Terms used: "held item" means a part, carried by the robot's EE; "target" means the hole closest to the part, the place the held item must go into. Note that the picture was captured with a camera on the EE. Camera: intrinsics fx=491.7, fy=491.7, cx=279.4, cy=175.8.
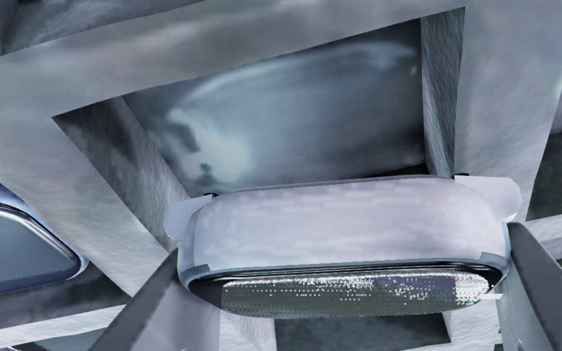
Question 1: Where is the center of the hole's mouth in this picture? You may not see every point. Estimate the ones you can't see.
(292, 189)

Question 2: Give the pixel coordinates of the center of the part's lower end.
(337, 212)

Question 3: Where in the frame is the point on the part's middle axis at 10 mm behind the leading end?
(341, 273)

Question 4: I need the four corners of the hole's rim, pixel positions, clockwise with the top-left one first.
(44, 113), (466, 2), (452, 238), (199, 288)

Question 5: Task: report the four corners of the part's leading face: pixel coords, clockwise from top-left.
(189, 183), (480, 159), (450, 234), (246, 245)

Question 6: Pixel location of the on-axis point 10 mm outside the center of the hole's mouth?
(298, 236)

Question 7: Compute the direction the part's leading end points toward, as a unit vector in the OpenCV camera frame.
[0.00, -0.91, 0.41]

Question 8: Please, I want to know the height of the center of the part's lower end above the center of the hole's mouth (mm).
8.6 mm

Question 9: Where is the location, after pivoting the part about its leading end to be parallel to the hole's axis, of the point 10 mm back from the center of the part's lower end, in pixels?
(348, 267)

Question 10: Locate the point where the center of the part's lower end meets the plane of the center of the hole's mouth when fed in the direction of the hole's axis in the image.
(329, 171)

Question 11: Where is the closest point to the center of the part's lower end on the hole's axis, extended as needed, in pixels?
(297, 229)

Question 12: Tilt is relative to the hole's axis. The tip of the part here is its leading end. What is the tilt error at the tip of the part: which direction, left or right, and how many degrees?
Right, 7°

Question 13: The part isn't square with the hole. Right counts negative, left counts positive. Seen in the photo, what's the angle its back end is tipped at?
7°

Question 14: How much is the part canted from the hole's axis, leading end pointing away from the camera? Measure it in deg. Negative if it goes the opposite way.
-14

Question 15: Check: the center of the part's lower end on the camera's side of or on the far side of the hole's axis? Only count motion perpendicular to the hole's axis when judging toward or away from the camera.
Camera's side

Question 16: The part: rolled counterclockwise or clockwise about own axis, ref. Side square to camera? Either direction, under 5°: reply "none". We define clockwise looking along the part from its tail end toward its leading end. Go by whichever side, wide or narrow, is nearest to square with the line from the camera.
none

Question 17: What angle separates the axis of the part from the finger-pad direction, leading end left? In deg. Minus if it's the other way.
0

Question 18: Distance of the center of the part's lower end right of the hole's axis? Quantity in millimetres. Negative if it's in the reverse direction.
+7.0

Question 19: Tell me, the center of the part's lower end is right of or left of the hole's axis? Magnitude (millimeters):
Right, 7.0 mm
